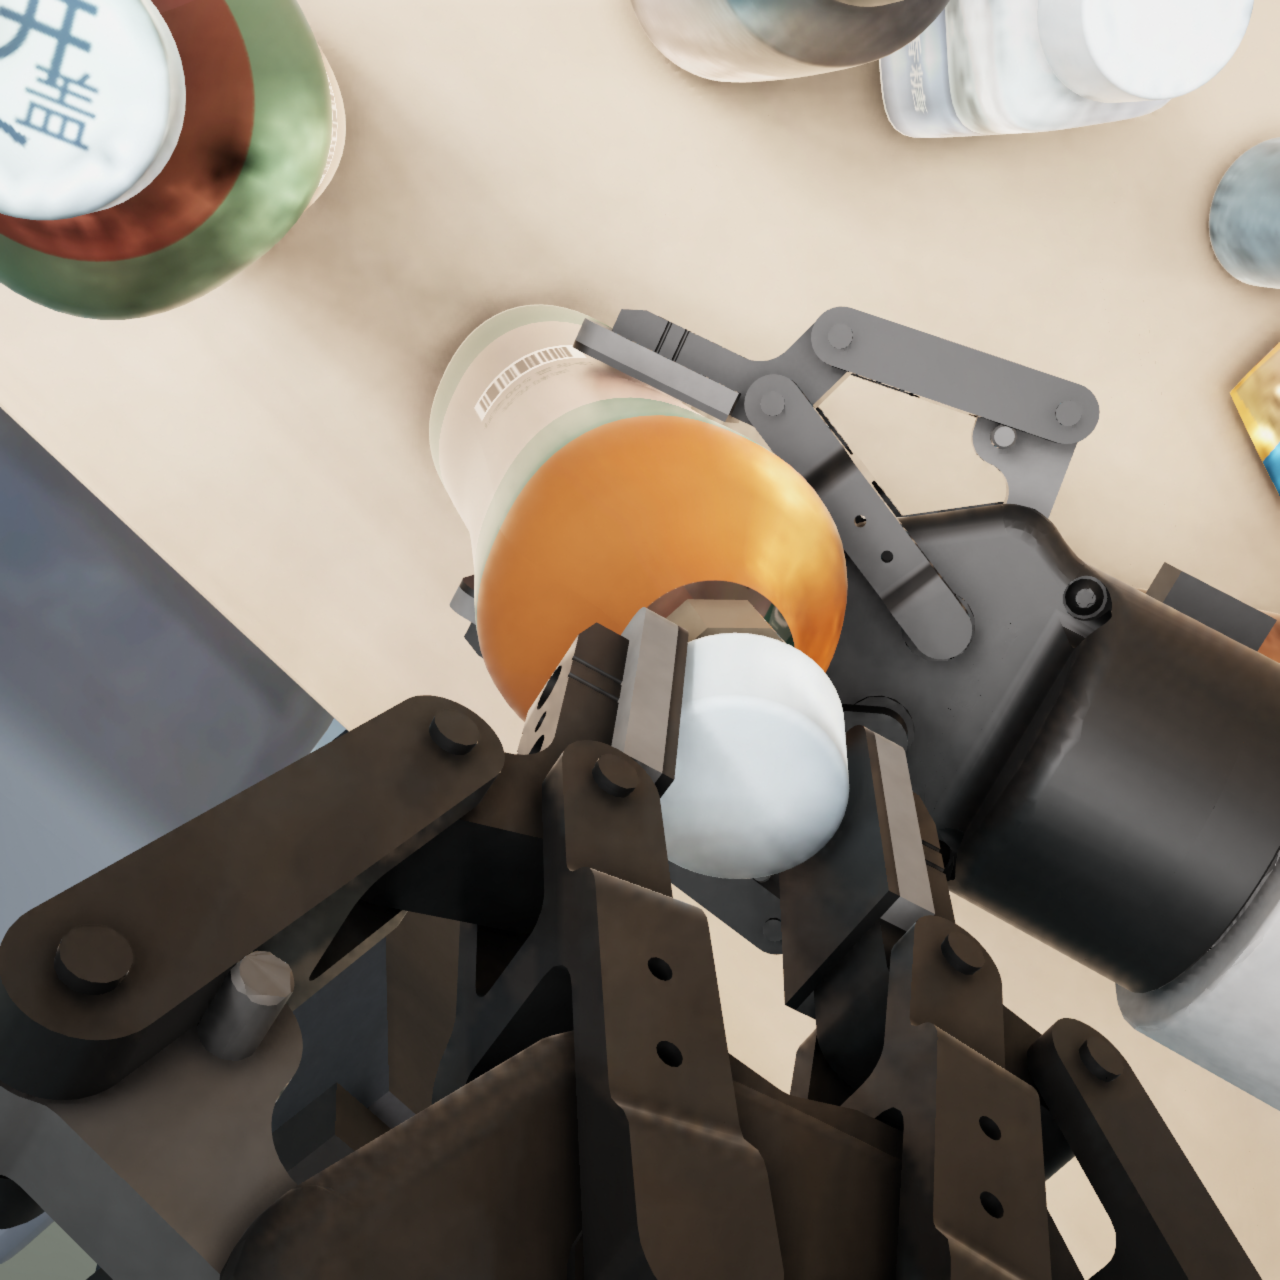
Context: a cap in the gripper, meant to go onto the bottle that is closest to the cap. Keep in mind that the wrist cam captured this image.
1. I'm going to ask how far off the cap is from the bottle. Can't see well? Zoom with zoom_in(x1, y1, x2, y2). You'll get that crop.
zoom_in(510, 530, 840, 860)
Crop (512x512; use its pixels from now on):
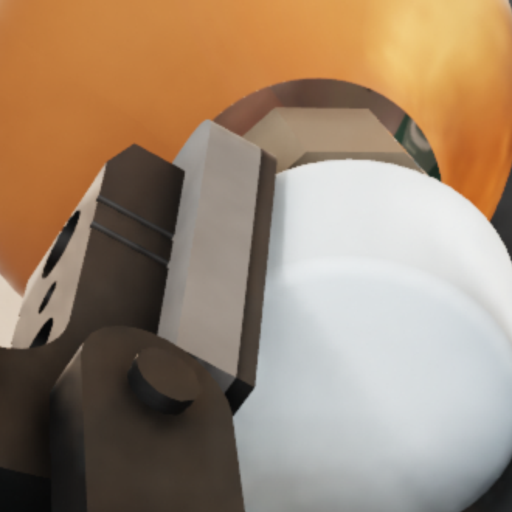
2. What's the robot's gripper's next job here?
Swing the cap's back end 15° right and 11° toward the top of the picture, pivoting on its leading end. Move the cap 1.0 mm right. Then slide it straight on.
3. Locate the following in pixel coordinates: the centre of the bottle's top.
(344, 267)
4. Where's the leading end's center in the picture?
(352, 295)
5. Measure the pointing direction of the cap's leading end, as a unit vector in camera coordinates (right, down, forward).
[0.08, -0.52, 0.85]
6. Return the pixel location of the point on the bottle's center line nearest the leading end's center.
(362, 295)
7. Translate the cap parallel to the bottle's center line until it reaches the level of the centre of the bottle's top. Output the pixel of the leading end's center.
(334, 267)
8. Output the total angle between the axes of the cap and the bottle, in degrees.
19°
